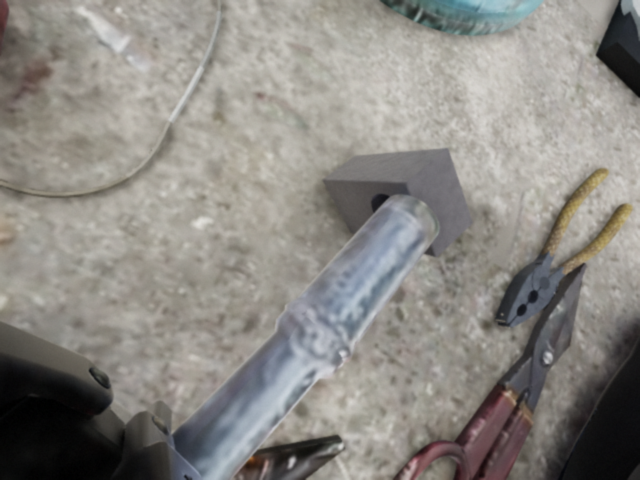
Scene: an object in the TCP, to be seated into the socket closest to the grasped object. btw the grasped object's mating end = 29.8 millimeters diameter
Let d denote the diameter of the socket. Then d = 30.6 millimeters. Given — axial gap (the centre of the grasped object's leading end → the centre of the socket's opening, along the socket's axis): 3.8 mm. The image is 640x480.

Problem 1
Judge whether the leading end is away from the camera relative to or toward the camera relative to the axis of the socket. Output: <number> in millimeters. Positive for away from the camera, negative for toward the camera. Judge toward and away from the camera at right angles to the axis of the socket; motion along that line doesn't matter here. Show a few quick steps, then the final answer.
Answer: Leading end at [410, 219], socket at [391, 217]
Gap along the axis ≈ 3.8 mm
Pushed straight in, it lands at [415, 214]
Its miss has a component of 18.9 px toward the camera
Scale that way ≈ 1.01 px/mm
Offset = 18.9 / 1.01 = 18.7 mm
So: -18.7
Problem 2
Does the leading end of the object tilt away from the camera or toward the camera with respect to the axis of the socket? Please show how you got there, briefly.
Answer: If it were straight, the object would be seen about 59° from end-on
It's seen about 51° from end-on
Its back end leans 59 - 51 = 8° toward the camera, so its leading end points away from the camera
So: Away
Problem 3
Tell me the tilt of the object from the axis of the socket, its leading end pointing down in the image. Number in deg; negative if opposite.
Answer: -8
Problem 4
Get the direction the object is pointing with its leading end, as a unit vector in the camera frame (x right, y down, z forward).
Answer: [0.62, -0.65, 0.44]
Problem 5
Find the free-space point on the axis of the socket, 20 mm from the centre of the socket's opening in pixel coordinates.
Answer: [365, 238]
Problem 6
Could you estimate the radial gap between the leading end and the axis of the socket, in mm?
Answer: 19.9 mm
